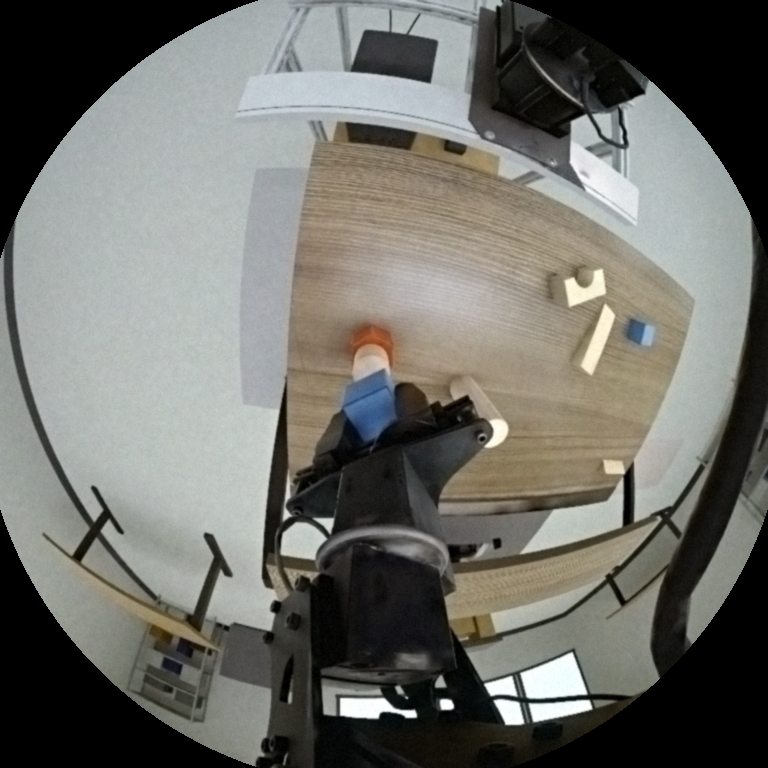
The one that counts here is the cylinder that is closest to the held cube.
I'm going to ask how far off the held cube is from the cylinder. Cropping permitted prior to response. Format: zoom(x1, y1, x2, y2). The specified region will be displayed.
zoom(320, 360, 420, 460)
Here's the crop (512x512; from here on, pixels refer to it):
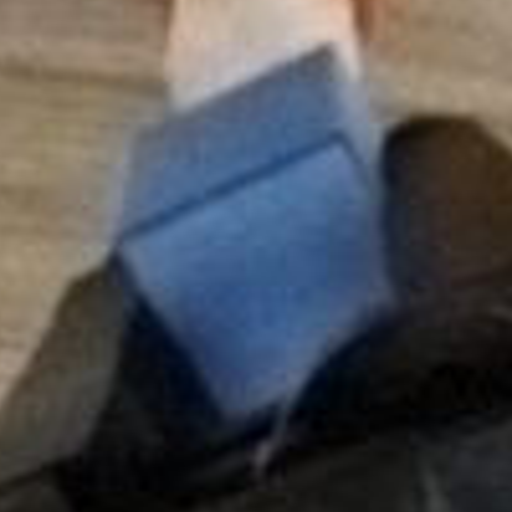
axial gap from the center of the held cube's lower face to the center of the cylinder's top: 30.3 mm
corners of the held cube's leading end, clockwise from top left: (125, 136), (332, 35), (425, 212), (228, 303)
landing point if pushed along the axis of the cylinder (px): (274, 85)

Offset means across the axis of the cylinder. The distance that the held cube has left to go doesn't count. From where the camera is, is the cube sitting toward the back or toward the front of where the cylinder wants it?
back

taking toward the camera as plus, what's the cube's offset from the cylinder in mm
-2.7 mm
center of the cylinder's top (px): (262, 68)
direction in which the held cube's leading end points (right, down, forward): [-0.05, -0.40, 0.92]
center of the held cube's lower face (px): (277, 175)
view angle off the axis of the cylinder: 22°
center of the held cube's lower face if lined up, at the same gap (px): (264, 156)
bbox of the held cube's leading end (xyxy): [125, 35, 425, 303]
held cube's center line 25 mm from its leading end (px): (282, 269)
